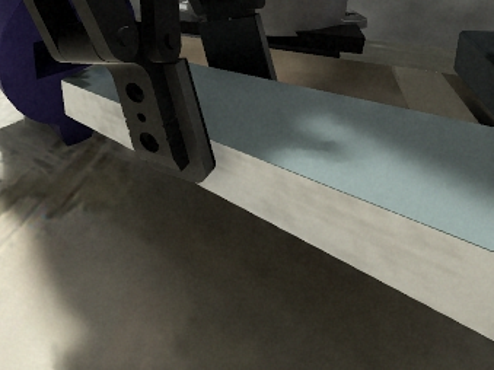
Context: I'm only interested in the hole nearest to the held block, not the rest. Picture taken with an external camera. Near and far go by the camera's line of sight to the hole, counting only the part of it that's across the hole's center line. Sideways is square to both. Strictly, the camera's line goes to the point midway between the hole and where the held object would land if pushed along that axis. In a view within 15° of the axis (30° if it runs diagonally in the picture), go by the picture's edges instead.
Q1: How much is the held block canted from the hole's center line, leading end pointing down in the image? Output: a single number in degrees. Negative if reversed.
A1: 10

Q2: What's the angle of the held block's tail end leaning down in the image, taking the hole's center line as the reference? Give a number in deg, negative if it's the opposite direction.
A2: -10

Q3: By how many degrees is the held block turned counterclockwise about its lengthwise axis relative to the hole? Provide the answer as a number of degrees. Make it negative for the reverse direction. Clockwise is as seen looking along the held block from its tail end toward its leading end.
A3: 1

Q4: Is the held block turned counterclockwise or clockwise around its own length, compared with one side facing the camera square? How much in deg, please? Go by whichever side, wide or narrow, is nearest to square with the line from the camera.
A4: 33° counterclockwise

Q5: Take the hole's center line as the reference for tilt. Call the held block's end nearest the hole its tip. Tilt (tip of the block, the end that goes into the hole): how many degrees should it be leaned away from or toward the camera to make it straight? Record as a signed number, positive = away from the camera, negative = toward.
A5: 7°

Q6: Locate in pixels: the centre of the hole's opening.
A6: (75,50)

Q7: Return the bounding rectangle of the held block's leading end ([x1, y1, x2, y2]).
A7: [61, 49, 128, 114]

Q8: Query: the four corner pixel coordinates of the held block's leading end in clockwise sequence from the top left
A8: (61,79), (126,49), (128,79), (65,114)

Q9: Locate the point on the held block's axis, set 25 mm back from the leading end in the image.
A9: (139,93)

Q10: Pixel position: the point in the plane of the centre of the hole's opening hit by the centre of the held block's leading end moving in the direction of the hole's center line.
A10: (72,63)

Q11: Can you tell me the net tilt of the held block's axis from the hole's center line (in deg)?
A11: 12
